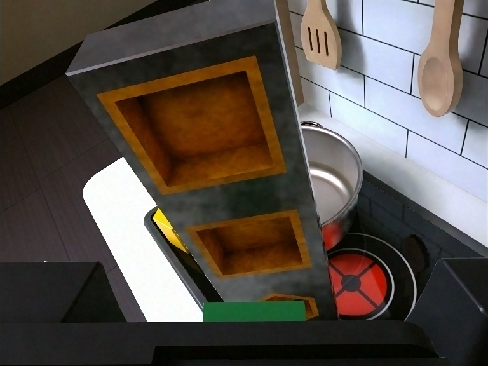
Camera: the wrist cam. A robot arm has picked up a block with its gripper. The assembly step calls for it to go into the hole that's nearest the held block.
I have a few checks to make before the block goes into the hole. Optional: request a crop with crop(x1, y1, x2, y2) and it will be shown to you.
crop(110, 136, 340, 366)
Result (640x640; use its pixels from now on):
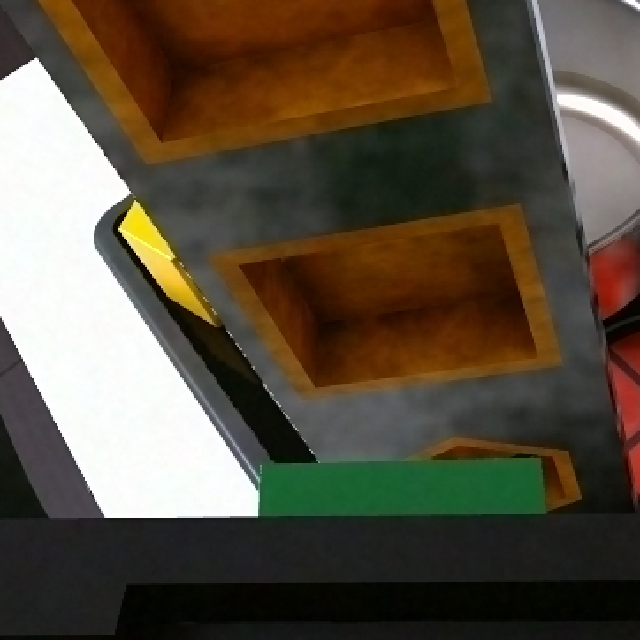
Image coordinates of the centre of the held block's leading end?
(403, 499)
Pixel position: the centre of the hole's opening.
(397, 314)
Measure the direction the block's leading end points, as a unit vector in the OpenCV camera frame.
[-0.01, -0.82, 0.57]
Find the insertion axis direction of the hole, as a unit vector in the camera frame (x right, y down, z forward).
[0.00, -0.74, 0.67]
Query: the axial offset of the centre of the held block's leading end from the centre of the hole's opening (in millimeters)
26.5 mm
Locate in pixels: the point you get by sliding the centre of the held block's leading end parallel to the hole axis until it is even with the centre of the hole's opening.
(399, 344)
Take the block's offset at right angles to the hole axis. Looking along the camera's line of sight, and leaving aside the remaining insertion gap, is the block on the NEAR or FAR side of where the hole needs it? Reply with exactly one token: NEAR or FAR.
FAR
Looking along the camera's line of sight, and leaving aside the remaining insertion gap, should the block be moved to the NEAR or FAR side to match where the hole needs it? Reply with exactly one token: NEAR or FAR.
NEAR
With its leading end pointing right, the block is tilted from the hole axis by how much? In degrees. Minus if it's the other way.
0
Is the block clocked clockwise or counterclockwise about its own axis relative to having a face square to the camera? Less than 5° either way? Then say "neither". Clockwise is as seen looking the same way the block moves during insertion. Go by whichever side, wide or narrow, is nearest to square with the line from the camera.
neither
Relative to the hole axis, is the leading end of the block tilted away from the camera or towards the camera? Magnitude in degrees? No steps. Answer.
Towards, 7°
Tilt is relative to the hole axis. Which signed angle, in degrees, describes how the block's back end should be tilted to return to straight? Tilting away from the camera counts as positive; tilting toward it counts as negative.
-7°
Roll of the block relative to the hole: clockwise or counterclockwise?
Clockwise
